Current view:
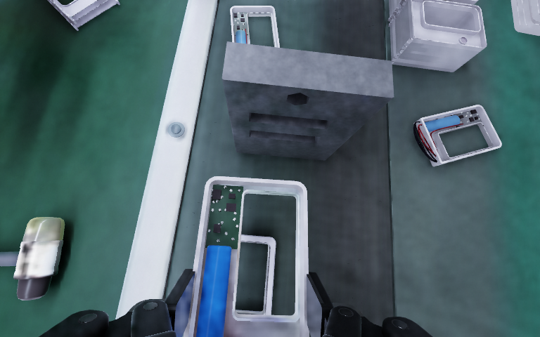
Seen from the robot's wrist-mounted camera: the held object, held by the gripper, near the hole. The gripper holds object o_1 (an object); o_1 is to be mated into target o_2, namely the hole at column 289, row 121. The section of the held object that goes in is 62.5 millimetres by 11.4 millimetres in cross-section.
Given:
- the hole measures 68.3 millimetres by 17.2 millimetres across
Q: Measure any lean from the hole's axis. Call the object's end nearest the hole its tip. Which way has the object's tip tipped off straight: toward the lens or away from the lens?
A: Away from the lens, by 4°.
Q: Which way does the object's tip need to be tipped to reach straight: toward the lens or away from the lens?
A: Toward the lens, by 4°.
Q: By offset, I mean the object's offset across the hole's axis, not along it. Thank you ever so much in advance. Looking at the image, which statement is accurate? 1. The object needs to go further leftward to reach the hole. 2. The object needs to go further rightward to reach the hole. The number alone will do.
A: 2
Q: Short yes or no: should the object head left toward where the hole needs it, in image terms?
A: No
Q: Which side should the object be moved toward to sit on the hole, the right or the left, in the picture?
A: right
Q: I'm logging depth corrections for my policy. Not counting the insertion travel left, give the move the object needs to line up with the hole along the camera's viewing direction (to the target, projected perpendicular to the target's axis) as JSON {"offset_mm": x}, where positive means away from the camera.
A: {"offset_mm": 34}
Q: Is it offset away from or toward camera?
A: Toward
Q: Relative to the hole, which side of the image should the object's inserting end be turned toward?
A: Right
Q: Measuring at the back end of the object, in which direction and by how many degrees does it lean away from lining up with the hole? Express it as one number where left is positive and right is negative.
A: -2°
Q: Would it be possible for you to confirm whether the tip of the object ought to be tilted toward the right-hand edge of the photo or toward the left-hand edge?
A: It ought to be tilted toward the right-hand edge.
